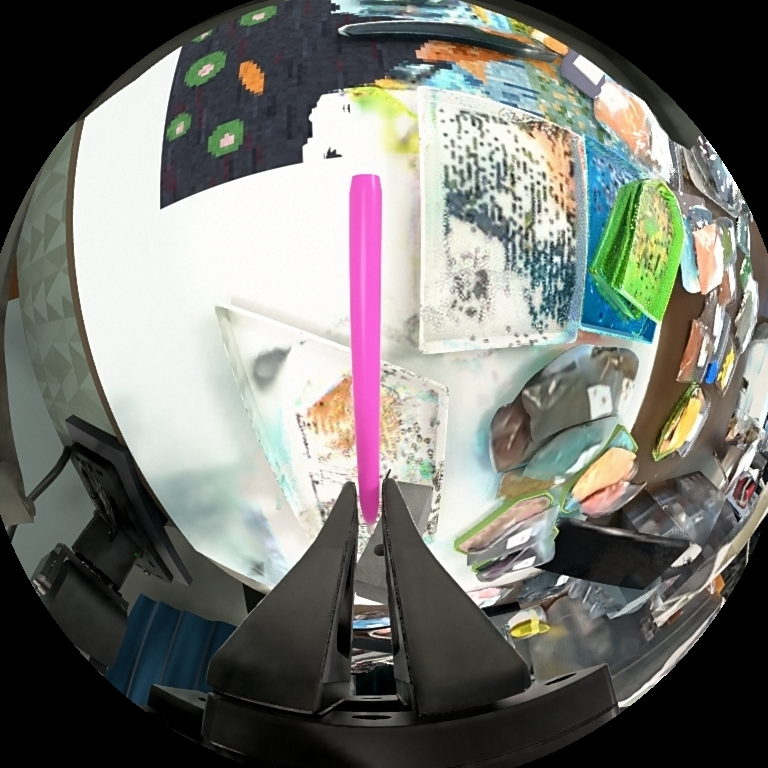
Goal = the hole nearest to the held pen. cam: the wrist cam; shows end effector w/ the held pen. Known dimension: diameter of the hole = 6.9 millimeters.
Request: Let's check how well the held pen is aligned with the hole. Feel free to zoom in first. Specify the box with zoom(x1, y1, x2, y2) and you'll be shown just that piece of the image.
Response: zoom(330, 480, 430, 580)
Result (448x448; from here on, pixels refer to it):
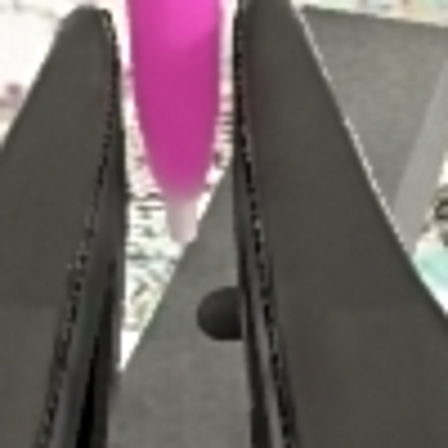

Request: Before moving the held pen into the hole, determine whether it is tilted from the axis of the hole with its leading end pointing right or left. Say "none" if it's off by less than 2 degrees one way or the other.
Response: Left

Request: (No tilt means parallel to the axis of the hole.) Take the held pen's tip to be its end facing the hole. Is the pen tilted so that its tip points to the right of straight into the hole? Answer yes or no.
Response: no

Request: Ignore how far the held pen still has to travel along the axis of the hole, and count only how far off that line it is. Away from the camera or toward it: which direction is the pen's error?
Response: Away from the camera.

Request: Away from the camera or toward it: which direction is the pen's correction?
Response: Toward the camera.

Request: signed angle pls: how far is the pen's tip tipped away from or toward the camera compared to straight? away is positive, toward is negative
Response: +7°
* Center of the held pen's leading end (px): (182, 231)
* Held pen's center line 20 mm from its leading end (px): (177, 110)
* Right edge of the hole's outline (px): (264, 306)
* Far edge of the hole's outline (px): (224, 287)
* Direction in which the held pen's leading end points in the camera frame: [-0.01, 0.88, 0.48]
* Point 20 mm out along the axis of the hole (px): (206, 197)
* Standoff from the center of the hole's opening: 13 mm
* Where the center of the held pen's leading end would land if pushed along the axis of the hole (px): (199, 303)
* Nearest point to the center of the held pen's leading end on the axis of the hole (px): (215, 242)
